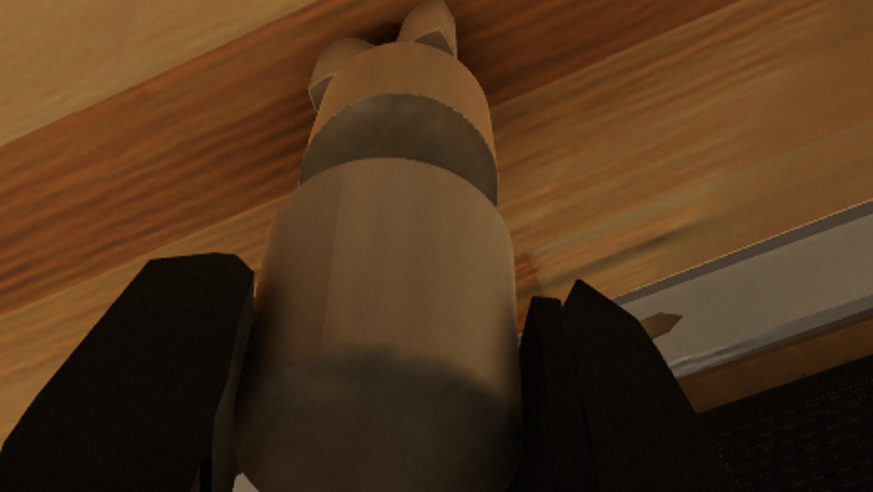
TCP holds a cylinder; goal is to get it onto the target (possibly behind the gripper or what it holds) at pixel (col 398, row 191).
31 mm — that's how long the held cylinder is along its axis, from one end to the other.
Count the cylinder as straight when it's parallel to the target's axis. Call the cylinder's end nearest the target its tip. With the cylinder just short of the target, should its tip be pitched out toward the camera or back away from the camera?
Back away from the camera

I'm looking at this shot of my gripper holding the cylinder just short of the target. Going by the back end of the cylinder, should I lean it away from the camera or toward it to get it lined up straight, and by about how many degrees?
Toward the camera, 16°

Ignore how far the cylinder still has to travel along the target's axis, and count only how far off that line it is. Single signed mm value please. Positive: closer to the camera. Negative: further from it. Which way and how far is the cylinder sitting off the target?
3.3

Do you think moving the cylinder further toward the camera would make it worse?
Yes
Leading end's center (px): [389, 255]
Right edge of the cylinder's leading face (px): [512, 265]
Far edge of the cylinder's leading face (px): [380, 343]
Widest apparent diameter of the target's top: 202 px
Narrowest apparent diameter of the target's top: 189 px
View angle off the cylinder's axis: 39°

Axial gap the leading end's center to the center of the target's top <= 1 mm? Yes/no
No
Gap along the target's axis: 30.4 mm
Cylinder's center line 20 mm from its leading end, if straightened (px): [381, 333]
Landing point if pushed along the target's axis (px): [397, 169]
